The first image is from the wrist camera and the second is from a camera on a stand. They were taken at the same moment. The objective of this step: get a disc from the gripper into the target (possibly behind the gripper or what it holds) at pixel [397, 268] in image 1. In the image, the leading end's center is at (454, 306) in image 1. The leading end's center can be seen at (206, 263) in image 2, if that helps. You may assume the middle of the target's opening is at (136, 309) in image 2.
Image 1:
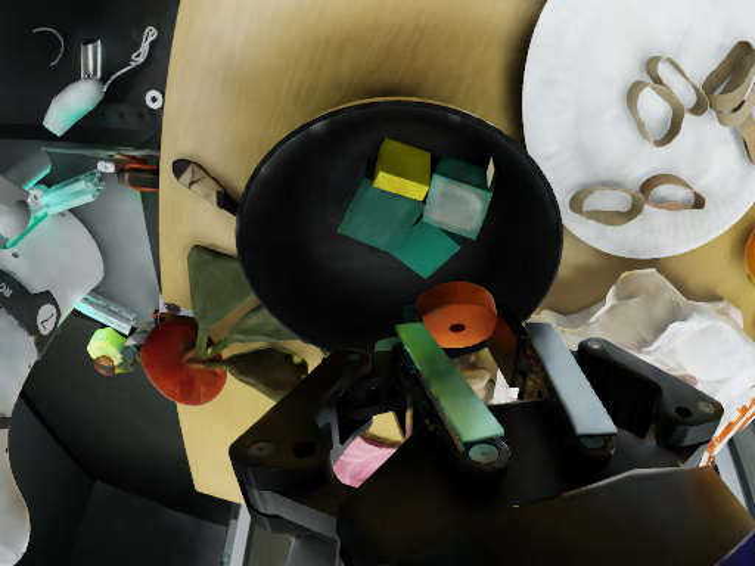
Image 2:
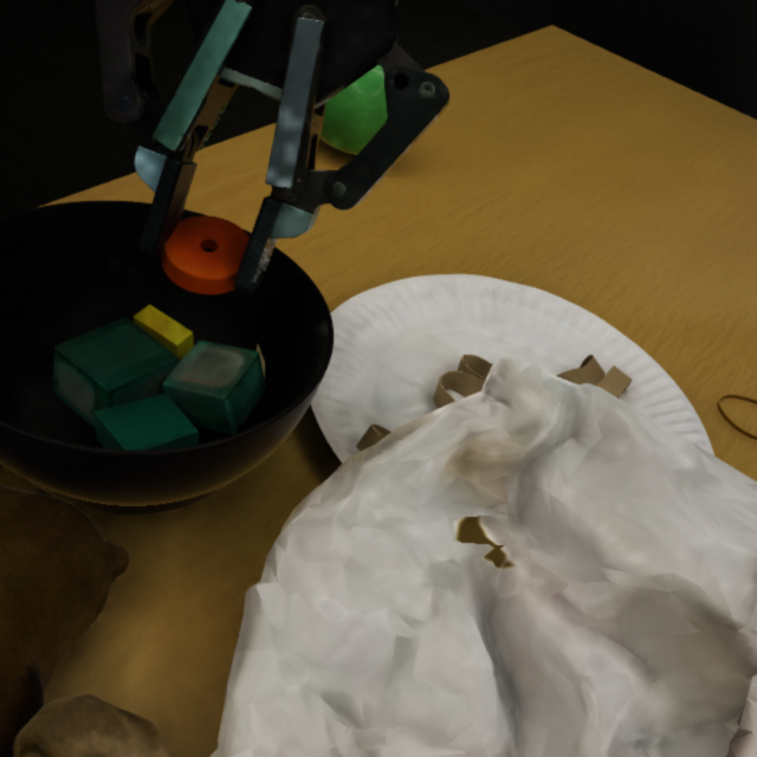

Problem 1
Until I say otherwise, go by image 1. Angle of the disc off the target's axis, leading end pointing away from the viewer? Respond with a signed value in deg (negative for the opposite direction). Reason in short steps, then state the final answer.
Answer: If it were straight, the disc would be seen about 46° from end-on
It's seen about 56° from end-on
Its back end leans 56 - 46 = 10° away from the viewer, so its leading end points toward the viewer
So: -10
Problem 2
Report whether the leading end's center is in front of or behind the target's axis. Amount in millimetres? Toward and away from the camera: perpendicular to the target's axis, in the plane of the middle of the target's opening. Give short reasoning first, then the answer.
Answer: Image 1: leading end at (454, 306), target at (397, 268)
Image 2: leading end at (206, 263), target at (136, 309)
Let g be the gap along the axis, d the offset away from image 1's camera, and s the offset to the right in image 1
s ≈ 26.1 mm
In image 1 it looks 16.2 mm out along the axis: 0.65 g + 0.76 d - 0.08 s = 16.2
In image 2 it looks 21.3 mm out along the axis: 0.79 g - 0.59 d - 0.17 s = 21.3
Solving: g = 30.8 mm, d = -2.3 mm
So: In front, 2.3 mm
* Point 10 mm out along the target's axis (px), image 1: (396, 281)
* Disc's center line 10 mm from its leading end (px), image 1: (456, 325)
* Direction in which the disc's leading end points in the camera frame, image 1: [0.03, -0.79, 0.62]
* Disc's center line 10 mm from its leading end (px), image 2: (208, 245)
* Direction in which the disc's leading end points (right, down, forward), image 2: [-0.22, 0.63, 0.75]
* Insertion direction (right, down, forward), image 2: [-0.24, 0.74, 0.63]
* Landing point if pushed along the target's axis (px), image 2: (197, 322)
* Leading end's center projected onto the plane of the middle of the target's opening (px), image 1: (448, 262)
